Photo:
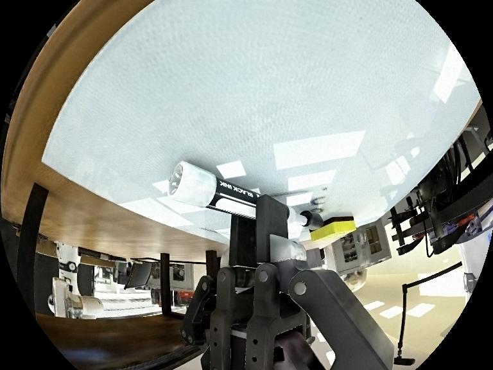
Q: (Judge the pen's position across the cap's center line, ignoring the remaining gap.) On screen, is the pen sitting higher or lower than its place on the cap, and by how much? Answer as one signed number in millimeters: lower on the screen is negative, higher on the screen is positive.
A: -3 mm
